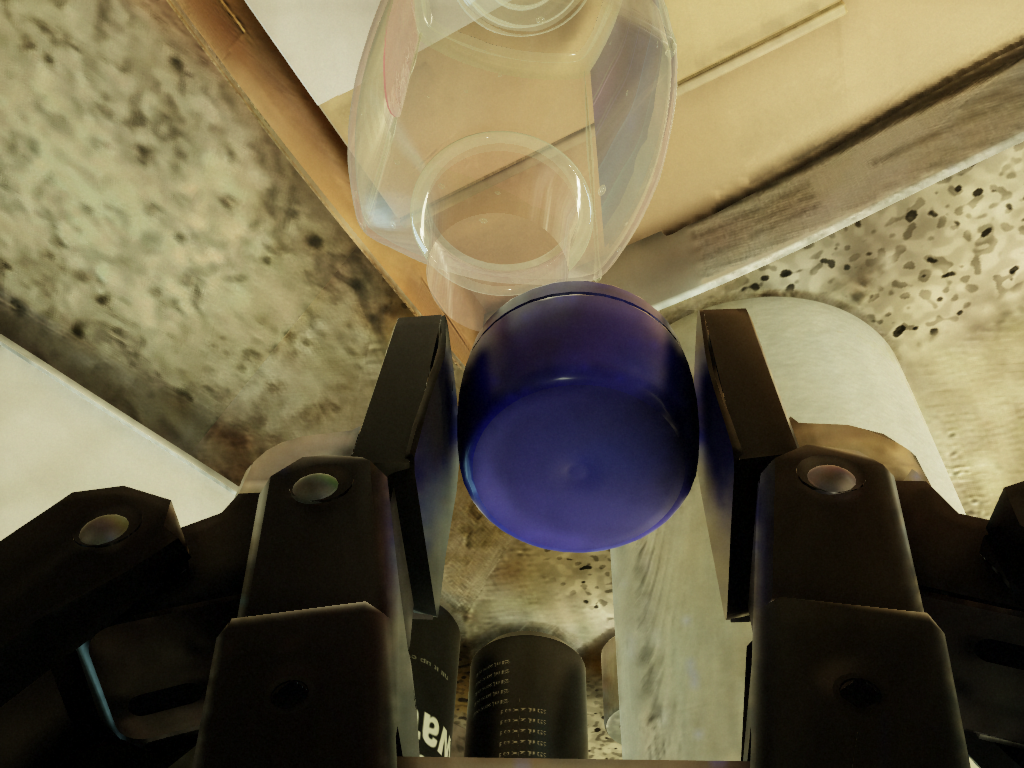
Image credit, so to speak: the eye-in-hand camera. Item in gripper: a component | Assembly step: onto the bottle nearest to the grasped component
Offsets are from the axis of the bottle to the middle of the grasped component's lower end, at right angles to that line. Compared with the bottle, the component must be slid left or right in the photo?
Left
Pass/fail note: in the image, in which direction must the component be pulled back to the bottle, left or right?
Left
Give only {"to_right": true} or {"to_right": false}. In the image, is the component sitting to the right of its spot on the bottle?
{"to_right": true}
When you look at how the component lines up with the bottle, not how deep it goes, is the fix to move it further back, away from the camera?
Yes
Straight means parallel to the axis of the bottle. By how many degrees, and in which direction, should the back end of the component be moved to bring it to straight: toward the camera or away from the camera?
5°, away from the camera
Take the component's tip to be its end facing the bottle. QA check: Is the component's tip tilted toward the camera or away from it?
The tip is tilted 5° away from the camera.
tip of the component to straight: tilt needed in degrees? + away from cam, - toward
-5°
